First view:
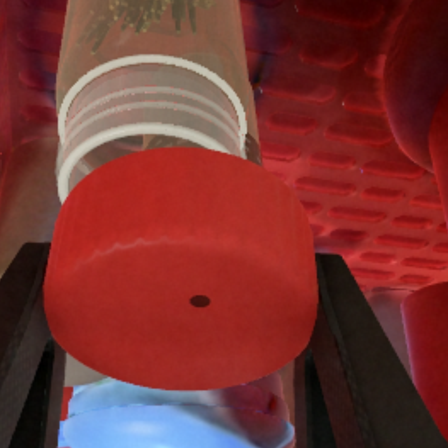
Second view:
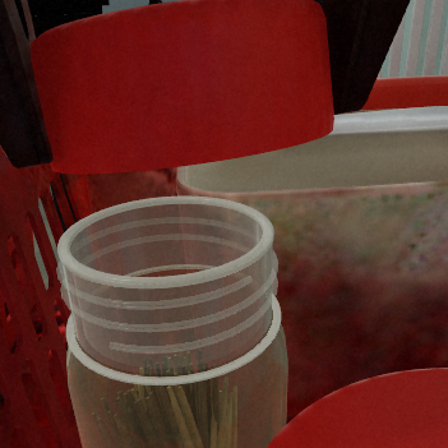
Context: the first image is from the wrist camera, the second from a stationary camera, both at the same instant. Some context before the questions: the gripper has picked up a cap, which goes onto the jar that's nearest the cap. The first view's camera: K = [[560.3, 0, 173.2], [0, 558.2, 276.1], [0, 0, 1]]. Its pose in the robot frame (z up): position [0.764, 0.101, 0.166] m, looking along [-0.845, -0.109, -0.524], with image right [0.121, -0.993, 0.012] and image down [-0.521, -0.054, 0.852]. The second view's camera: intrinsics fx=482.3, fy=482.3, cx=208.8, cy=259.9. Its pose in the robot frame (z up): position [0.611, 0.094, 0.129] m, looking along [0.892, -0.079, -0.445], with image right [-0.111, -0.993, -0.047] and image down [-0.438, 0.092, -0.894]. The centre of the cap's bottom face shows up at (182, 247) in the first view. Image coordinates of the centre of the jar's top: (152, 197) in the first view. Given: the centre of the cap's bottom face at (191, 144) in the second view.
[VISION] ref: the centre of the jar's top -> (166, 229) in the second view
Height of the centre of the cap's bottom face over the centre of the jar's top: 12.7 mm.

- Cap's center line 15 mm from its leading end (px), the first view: (179, 320)
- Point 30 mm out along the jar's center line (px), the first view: (150, 346)
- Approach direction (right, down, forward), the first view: [-0.01, -0.85, 0.52]
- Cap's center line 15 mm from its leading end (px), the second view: (177, 39)
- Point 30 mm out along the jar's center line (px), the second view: (147, 22)
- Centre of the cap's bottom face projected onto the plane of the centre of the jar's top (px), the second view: (196, 221)
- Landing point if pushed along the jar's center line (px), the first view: (181, 190)
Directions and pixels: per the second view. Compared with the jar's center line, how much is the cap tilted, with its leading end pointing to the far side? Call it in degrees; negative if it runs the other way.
-7
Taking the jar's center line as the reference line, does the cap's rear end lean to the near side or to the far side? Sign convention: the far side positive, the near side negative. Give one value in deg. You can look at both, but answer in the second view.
+7
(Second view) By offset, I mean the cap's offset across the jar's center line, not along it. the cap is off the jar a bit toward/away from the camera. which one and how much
away, 2.7 mm
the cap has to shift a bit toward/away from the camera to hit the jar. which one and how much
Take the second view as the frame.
toward, 2.7 mm
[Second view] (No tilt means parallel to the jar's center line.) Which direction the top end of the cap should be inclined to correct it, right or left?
It should be inclined to the right.
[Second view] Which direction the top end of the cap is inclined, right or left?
It is inclined to the left.
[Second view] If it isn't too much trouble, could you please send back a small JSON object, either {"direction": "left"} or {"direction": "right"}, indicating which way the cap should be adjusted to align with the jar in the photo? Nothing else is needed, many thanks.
{"direction": "left"}
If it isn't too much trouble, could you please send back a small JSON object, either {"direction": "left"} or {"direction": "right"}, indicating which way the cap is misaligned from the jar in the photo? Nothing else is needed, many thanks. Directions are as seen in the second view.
{"direction": "right"}
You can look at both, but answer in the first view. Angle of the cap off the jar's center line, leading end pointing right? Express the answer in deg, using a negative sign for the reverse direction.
+3
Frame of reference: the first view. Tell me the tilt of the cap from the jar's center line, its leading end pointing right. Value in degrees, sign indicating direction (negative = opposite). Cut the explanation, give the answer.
+3
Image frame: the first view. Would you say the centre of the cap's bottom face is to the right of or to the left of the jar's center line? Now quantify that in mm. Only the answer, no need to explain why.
Right, 5.4 mm
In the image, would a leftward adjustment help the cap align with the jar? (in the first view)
Yes
